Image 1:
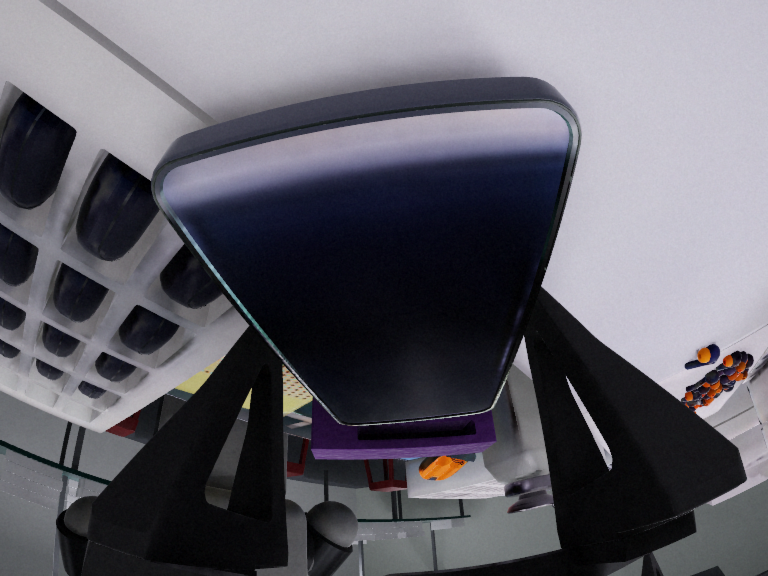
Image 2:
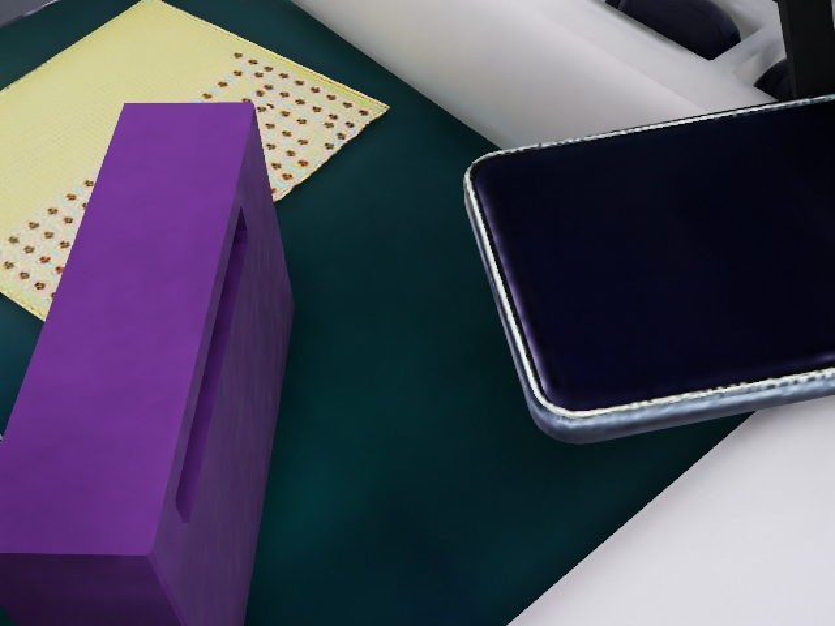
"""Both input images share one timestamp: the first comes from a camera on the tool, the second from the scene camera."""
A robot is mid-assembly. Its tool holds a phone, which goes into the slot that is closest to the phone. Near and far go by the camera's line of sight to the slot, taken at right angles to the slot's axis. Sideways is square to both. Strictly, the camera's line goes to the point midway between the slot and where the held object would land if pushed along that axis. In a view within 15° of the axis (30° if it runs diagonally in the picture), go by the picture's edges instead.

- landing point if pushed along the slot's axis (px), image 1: x=402, y=441
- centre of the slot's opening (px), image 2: x=216, y=352

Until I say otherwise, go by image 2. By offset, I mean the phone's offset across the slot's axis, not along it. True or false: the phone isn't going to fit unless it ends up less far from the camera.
True

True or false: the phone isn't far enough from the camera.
False
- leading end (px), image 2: x=494, y=291

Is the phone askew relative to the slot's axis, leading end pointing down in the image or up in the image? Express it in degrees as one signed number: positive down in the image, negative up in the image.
10.9
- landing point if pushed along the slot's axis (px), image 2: x=219, y=291

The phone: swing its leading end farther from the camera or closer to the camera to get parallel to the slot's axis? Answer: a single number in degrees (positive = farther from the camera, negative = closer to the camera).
7.0
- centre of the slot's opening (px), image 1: x=418, y=430
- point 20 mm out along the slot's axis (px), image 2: x=310, y=352
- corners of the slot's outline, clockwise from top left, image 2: x=241, y=204, x=248, y=237, x=186, y=532, x=174, y=502
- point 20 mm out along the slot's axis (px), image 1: x=423, y=421
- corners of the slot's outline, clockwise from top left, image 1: x=357, y=424, x=474, y=419, x=476, y=434, x=357, y=440
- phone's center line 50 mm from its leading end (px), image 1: x=408, y=378
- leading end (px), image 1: x=416, y=412
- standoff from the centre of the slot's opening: 59.0 mm
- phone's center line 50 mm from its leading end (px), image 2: x=722, y=248
